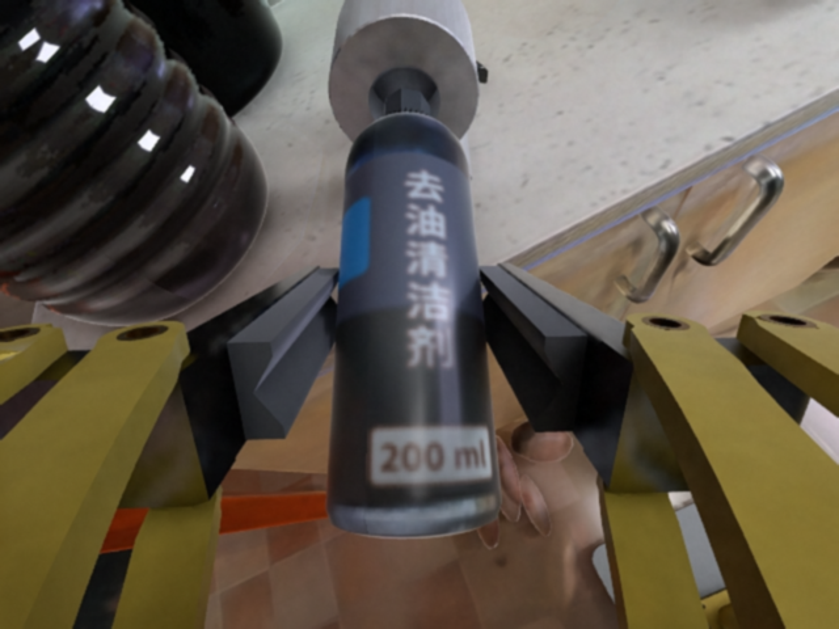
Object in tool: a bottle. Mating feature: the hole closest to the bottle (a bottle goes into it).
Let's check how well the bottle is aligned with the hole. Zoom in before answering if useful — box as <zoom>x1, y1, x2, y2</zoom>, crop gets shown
<zoom>230, 0, 590, 360</zoom>
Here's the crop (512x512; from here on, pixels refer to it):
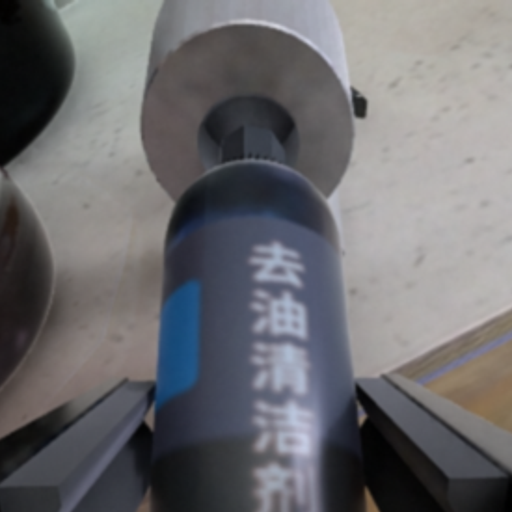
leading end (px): [251, 156]
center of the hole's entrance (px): [248, 147]
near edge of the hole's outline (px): [248, 92]
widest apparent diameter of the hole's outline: 103 px
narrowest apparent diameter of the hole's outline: 99 px
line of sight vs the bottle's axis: 40°
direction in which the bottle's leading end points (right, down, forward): [-0.03, -0.94, 0.35]
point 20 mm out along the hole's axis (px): [248, 190]
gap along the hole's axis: 4.8 mm
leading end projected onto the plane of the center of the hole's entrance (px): [251, 146]
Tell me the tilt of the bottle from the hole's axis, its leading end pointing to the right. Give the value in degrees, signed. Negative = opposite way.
-1
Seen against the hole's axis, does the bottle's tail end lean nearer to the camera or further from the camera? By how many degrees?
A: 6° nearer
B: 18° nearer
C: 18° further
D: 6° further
D
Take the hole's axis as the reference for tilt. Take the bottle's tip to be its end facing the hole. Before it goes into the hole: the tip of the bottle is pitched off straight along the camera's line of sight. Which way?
Toward the lens
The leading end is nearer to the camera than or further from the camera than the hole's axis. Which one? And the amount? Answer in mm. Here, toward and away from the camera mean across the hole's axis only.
nearer, 0.2 mm
